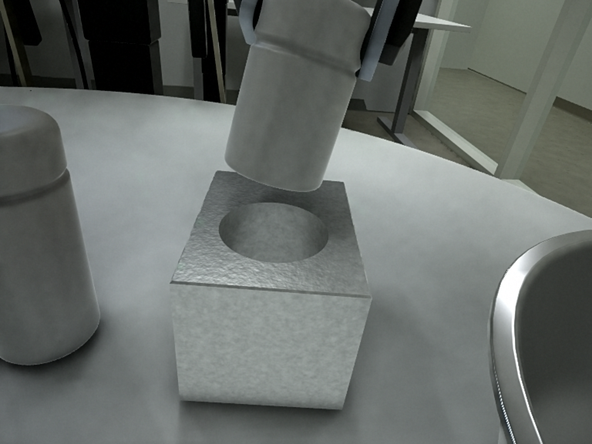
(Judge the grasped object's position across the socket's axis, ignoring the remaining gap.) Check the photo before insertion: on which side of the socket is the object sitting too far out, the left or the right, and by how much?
The left, 2.4 mm
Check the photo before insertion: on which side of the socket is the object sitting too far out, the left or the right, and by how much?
The left, 2.4 mm
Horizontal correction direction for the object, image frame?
right
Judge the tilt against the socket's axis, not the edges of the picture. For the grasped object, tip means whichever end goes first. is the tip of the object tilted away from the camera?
no
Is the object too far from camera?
Yes
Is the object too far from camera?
Yes
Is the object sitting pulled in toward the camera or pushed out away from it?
Pushed out away from the camera, 16.2 mm.
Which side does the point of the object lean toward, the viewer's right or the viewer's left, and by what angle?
The viewer's left, 11°
